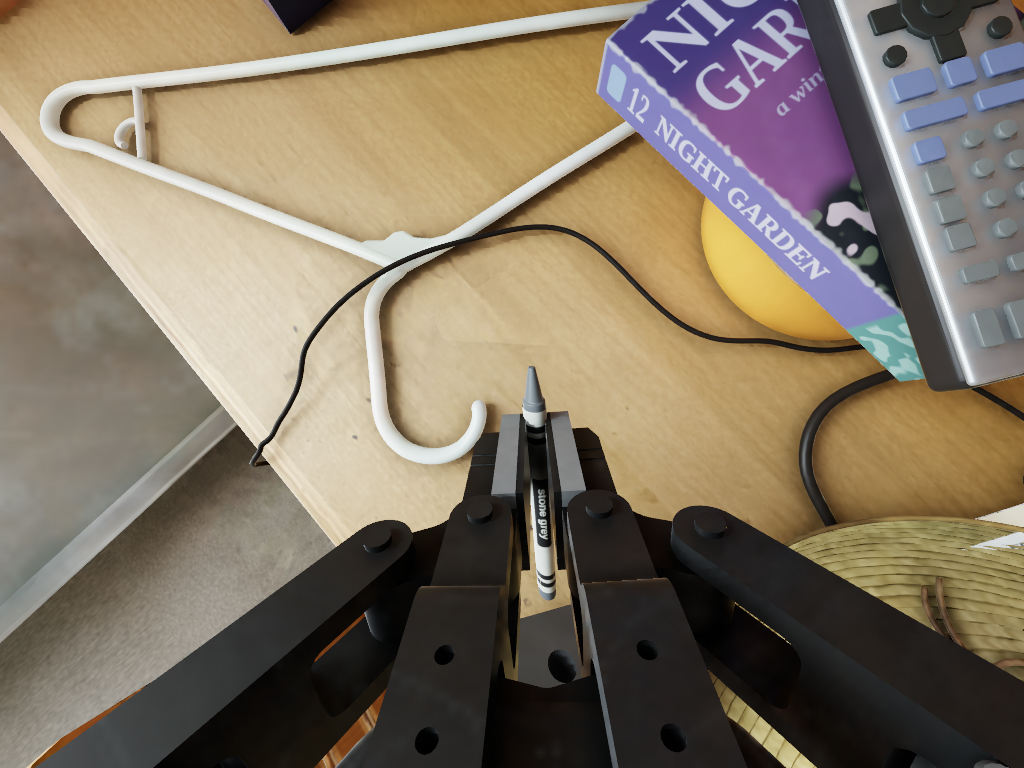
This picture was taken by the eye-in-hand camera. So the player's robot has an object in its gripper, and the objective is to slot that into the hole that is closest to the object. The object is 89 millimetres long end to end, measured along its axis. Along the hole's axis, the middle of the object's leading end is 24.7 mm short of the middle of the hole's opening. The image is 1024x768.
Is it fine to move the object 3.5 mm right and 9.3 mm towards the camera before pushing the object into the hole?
No. Swing the object's rear end 6 degrees away from the camera, pivoting on its leading end. Then make that move, and slide it straight in.
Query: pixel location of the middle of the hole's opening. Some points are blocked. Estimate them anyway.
[562, 665]
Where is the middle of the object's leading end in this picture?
[547, 592]
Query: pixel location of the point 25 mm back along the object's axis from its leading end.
[543, 541]
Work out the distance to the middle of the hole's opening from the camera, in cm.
18.3 cm
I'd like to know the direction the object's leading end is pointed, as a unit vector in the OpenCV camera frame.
[0.09, 0.88, 0.47]
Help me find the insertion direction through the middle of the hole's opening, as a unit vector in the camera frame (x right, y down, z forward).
[0.08, 0.93, 0.37]
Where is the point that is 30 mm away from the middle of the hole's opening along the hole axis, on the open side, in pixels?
[558, 602]
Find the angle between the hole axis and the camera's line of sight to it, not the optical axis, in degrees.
35
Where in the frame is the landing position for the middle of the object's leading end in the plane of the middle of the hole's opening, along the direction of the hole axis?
[550, 641]
